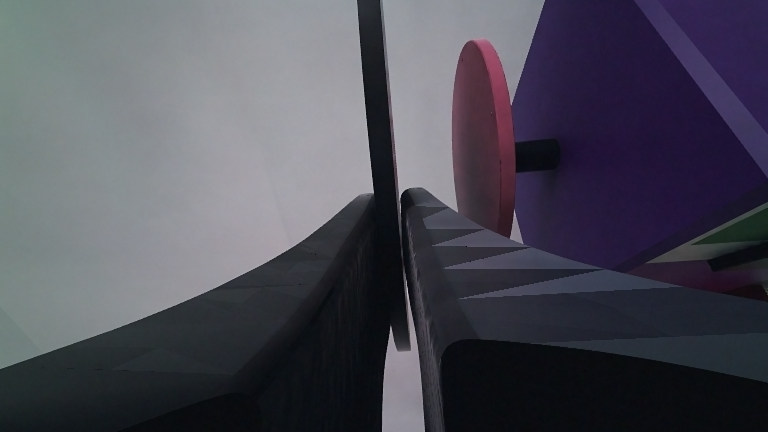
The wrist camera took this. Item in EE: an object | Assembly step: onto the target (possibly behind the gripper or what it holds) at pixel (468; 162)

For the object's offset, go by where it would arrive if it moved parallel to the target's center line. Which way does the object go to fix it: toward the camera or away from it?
Toward the camera, 5.9 mm.
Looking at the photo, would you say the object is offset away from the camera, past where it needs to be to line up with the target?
Yes
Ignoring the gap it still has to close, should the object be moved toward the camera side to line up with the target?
Yes
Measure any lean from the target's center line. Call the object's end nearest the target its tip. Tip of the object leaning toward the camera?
No
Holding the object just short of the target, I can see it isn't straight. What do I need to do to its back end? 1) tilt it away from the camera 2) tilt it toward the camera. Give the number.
1
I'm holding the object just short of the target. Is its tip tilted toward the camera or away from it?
Away from the camera.
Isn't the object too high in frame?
Yes
